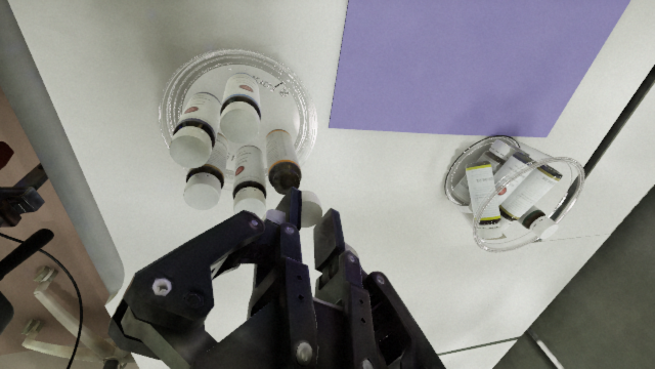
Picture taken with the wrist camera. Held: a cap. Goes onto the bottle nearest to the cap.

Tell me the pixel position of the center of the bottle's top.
(286, 184)

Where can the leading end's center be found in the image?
(304, 203)

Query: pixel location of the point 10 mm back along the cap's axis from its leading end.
(305, 211)

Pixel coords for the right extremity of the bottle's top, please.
(299, 181)

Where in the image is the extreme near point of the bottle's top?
(284, 173)

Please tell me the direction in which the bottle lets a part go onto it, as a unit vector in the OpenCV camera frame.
[-0.22, -0.56, 0.80]

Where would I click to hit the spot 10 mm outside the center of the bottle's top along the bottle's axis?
(288, 192)

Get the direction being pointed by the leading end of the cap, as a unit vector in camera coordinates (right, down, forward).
[-0.19, -0.50, 0.85]

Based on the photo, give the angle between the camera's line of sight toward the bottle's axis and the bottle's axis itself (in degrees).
35 deg

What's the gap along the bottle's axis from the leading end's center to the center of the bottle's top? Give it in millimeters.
14.2 mm

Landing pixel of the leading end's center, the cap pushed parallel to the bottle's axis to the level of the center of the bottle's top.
(300, 191)

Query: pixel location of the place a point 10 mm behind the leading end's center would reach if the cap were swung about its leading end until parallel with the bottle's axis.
(306, 212)

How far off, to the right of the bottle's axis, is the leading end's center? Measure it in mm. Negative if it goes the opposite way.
8.7

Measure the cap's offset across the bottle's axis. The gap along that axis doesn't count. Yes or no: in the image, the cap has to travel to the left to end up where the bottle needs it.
Yes

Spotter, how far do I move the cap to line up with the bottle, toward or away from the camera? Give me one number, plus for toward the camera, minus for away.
+8.3 mm

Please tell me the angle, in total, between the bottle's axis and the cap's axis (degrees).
5 deg
